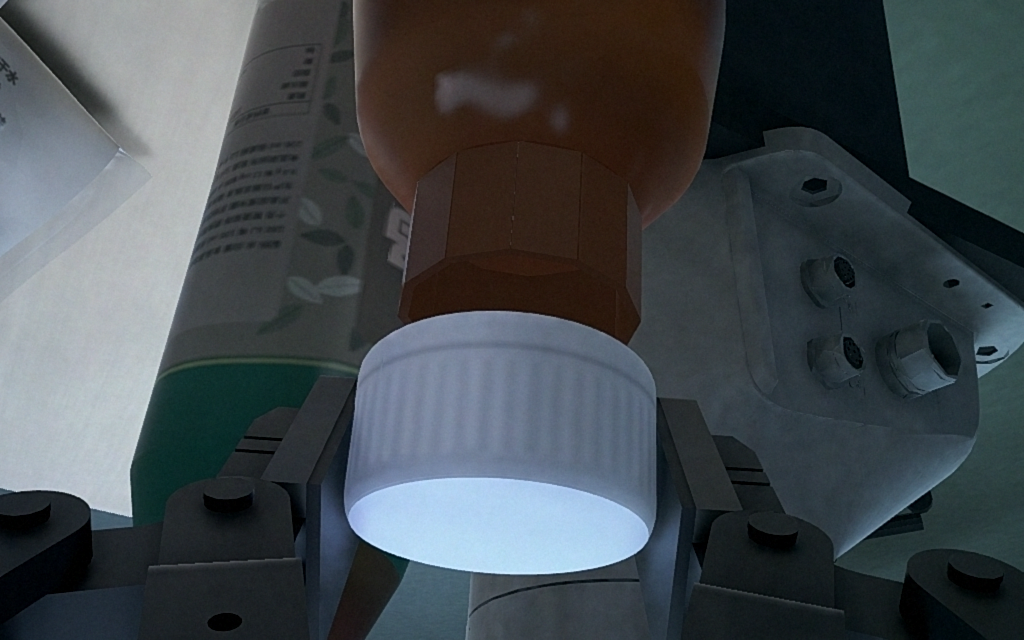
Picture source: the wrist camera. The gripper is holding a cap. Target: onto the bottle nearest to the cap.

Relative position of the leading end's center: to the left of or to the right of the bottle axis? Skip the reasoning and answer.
Left

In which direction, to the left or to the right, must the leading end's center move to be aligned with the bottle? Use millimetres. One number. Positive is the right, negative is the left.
1

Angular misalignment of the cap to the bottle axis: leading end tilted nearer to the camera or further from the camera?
Nearer

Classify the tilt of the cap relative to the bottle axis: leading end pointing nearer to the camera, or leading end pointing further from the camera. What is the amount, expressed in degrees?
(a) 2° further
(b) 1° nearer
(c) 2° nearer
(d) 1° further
c
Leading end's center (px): [507, 378]
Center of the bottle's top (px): [518, 318]
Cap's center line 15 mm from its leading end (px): [500, 486]
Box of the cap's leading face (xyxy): [361, 306, 654, 436]
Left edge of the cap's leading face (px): [361, 369]
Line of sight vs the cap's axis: 64°
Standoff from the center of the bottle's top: 9 mm
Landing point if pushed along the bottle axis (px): [512, 317]
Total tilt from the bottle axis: 3°
